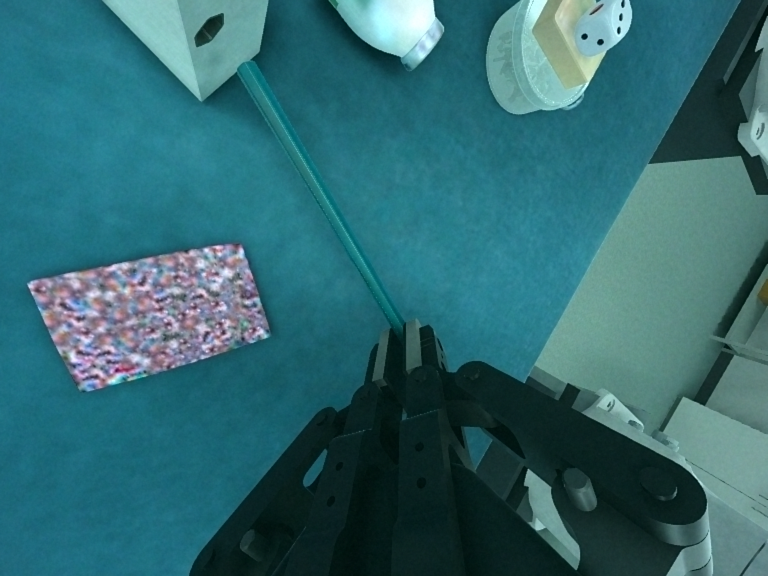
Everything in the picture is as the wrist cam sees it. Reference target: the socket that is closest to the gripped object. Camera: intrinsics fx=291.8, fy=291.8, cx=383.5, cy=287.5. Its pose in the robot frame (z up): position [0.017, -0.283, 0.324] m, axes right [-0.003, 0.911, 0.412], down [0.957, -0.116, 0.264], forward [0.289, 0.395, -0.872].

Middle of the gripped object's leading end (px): (244, 65)

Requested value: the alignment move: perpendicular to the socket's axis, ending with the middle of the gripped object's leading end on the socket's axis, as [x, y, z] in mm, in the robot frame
[2.1, -2.3, 7.1]

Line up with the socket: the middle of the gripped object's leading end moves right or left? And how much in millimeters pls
Left, 1.3 mm

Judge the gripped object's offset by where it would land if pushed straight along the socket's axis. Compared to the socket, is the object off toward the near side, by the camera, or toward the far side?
Toward the far side, 7.6 mm.

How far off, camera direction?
7.6 mm too far from the camera.

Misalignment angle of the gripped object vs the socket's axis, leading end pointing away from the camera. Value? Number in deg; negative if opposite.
7

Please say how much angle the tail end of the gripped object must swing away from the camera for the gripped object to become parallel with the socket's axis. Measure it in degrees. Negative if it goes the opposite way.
7
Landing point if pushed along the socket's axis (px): (219, 35)

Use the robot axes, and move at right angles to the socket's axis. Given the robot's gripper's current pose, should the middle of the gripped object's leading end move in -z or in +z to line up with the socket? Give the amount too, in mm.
+z, 7.1 mm
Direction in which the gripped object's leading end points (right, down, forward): [-0.46, -0.80, -0.38]
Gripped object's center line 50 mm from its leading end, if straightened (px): (344, 183)
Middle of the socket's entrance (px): (209, 30)

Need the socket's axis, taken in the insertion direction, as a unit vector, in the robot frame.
[-0.74, -0.67, 0.00]

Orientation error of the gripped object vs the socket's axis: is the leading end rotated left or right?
Right

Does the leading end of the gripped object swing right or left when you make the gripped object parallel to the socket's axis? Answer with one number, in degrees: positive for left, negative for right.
12
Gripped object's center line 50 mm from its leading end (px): (324, 200)
